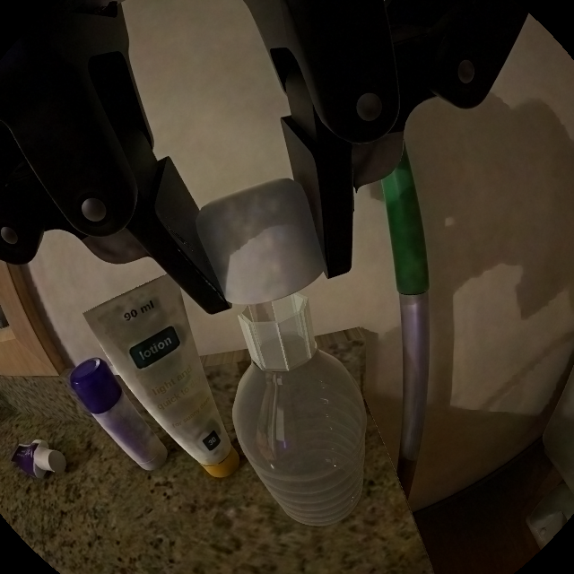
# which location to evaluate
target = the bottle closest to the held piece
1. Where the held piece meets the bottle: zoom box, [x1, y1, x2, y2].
[90, 110, 370, 390]
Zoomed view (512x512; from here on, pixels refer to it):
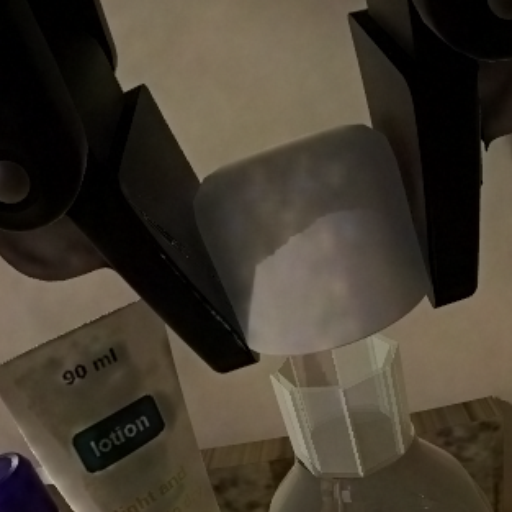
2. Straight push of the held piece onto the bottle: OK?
No. Swing the held piece's tail end 7° right and 4° away from the camera, pivoting on its leading end. Move the held piece 2.0 mm left and 10.0 mm away from the camera. Then push it straight on.
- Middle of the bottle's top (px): [334, 358]
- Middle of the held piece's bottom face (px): [334, 301]
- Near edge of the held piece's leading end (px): [347, 347]
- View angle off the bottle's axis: 64°
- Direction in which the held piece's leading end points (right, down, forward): [0.28, 0.85, 0.45]
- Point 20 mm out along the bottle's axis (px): [309, 247]
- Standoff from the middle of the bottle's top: 13.7 mm
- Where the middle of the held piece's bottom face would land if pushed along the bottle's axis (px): [352, 382]
